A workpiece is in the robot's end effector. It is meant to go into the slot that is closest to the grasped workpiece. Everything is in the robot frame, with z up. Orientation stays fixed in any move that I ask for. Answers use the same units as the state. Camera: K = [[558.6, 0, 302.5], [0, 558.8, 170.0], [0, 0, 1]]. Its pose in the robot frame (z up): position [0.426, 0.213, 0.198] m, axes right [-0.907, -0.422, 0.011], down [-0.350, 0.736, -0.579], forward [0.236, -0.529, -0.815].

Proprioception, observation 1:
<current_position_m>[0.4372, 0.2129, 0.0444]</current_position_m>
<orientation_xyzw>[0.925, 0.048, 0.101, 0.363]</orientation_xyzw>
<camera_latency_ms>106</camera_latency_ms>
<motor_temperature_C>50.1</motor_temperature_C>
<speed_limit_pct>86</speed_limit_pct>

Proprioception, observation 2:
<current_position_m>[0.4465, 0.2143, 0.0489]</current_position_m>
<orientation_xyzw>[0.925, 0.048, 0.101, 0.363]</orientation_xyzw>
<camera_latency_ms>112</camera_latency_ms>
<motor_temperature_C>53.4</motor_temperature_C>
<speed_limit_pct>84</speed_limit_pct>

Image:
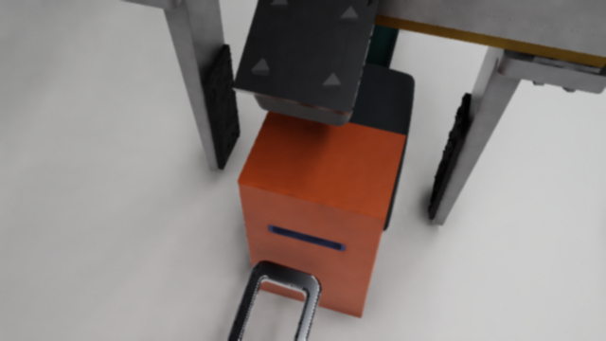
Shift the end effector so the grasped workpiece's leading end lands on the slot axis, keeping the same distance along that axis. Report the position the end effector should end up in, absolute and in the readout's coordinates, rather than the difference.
[0.4453, 0.2141, 0.0453]
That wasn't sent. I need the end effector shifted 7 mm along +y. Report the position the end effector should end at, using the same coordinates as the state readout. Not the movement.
[0.4465, 0.2213, 0.0489]
